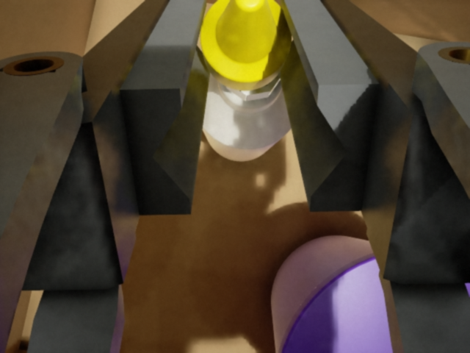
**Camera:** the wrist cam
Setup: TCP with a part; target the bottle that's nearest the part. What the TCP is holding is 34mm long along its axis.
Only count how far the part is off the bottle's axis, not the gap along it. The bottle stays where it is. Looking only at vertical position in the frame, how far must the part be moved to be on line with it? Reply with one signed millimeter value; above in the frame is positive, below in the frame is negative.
-3.3 mm
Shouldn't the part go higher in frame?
No
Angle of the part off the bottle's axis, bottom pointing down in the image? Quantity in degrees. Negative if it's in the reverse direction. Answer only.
0
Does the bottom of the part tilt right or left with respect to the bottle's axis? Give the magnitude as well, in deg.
0°
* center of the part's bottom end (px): (244, 49)
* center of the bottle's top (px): (253, 63)
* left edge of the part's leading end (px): (202, 49)
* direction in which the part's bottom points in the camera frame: [-0.01, 0.01, 1.00]
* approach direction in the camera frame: [-0.01, 0.01, 1.00]
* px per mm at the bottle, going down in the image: 4.1
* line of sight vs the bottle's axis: 14°
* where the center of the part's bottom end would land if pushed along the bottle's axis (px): (244, 50)
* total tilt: 0°
